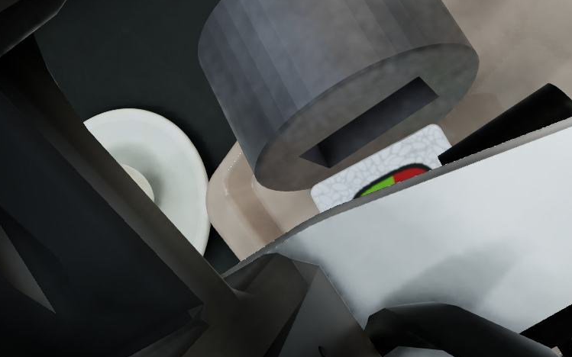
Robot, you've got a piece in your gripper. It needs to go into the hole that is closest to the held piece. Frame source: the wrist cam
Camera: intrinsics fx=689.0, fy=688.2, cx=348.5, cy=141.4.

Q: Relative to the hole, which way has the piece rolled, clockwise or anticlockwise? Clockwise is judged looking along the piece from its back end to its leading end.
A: Clockwise
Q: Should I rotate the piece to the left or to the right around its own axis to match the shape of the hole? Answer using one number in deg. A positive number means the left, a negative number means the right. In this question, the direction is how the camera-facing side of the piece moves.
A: 15.7
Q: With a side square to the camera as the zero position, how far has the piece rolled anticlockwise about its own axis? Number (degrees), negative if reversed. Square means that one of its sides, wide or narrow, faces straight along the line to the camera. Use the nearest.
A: -3.6
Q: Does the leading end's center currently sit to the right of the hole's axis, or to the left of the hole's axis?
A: Left
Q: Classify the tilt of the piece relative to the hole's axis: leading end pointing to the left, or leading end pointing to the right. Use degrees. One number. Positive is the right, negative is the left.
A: 0.0
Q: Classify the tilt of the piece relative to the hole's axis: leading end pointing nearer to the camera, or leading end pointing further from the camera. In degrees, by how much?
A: Nearer, 0.7 degrees
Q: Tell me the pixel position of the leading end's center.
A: (375, 165)
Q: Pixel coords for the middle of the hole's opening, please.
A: (370, 125)
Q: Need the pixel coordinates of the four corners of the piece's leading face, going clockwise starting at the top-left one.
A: (307, 188), (434, 119), (434, 144), (320, 206)
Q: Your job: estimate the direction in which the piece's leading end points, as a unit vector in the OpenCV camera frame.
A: [-0.46, -0.83, 0.32]
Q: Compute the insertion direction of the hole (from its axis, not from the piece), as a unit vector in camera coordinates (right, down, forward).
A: [-0.46, -0.82, 0.34]
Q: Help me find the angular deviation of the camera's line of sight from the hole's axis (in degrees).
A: 70.0 degrees
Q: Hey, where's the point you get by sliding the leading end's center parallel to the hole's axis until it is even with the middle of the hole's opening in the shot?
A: (357, 133)
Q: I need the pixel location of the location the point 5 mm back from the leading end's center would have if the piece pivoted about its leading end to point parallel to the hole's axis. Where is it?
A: (383, 180)
